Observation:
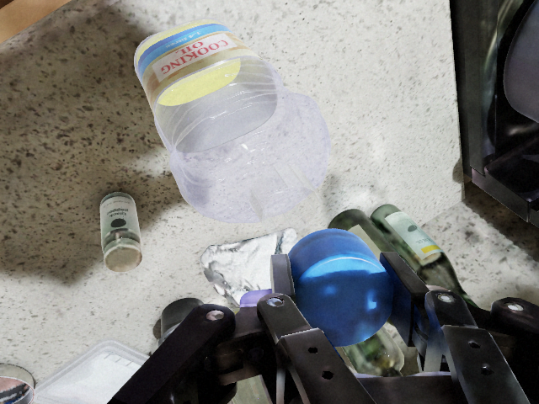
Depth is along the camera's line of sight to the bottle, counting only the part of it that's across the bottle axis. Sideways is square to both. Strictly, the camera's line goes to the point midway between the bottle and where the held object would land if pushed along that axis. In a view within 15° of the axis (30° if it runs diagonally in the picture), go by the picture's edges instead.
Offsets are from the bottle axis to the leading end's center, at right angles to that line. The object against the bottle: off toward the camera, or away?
toward the camera
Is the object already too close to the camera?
Yes
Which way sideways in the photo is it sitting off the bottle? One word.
left
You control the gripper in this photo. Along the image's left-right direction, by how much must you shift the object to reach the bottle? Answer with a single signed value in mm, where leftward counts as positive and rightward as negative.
-0.8 mm
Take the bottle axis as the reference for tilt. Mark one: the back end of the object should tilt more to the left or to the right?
right
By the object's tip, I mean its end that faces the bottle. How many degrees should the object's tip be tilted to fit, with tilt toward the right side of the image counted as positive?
-5°
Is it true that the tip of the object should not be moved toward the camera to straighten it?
No
